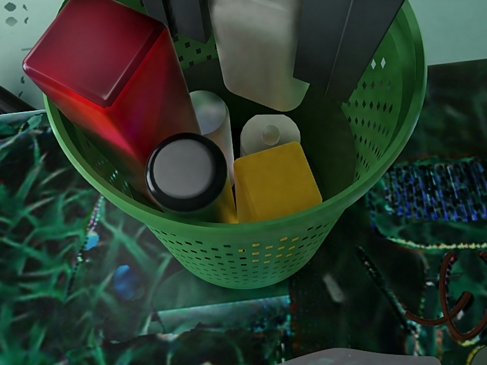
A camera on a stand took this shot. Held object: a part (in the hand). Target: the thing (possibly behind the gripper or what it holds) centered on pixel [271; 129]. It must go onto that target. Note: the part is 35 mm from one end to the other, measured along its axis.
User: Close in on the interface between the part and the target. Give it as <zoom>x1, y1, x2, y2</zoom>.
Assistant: <zoom>170, 0, 410, 240</zoom>
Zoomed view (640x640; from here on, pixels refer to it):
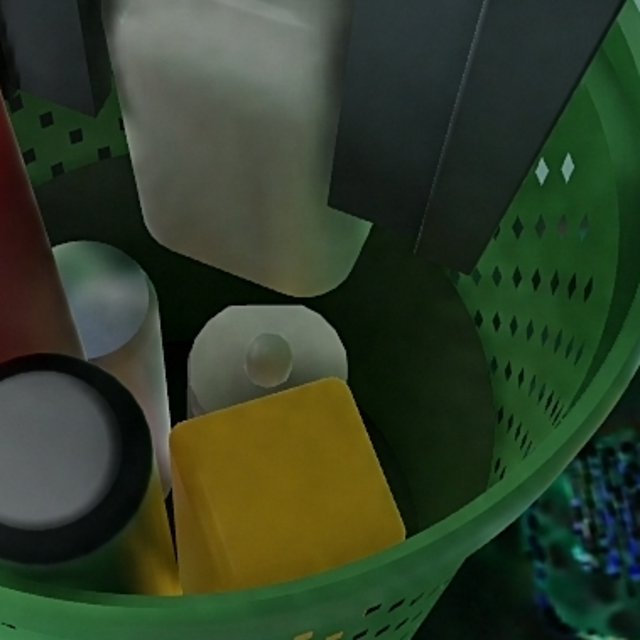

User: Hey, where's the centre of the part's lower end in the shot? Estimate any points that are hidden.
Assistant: [269, 185]

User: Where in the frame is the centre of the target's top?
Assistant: [269, 346]

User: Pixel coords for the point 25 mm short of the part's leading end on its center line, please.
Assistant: [269, 18]

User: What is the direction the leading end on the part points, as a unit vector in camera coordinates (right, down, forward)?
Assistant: [0.06, 0.28, 0.96]

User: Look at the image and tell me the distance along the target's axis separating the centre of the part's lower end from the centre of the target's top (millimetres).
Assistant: 36.5 mm

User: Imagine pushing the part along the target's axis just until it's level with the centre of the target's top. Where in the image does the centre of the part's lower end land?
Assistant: [259, 355]

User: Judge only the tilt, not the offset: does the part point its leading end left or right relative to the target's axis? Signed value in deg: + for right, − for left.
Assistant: +1.6

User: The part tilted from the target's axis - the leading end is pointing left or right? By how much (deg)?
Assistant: right, 1.6°

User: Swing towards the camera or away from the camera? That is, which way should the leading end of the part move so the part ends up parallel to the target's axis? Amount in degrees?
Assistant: towards, 4.1°

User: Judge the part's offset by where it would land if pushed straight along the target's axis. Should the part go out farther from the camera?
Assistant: Yes

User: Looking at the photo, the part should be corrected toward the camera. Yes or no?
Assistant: No

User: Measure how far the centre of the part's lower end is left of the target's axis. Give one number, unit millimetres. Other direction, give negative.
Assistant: +1.2

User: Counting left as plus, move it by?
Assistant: -1.2 mm
